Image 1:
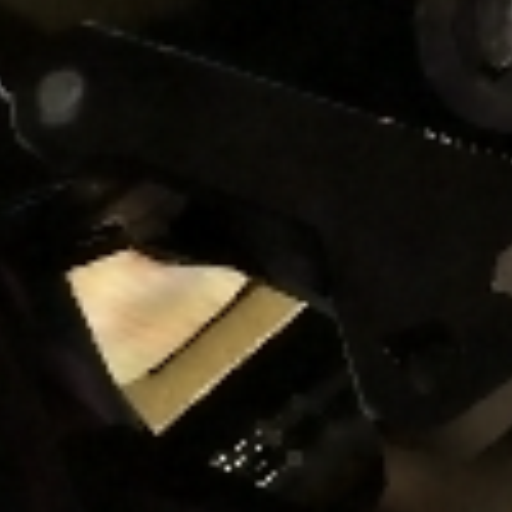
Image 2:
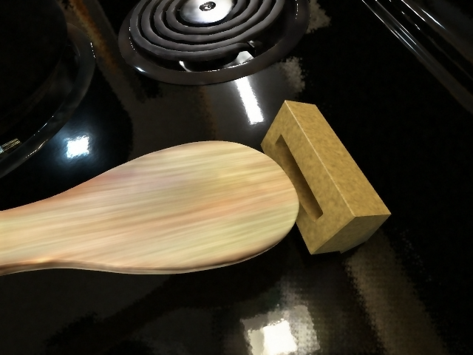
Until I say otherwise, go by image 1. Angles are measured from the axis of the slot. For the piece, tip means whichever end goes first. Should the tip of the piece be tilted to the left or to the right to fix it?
The tip should be tilted to the left.
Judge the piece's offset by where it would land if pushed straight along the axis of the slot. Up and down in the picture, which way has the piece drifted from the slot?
Down
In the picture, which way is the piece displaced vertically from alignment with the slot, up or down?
Down
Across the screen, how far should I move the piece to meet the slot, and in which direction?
2.6 mm to the right
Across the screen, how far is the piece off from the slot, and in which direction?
2.6 mm to the left
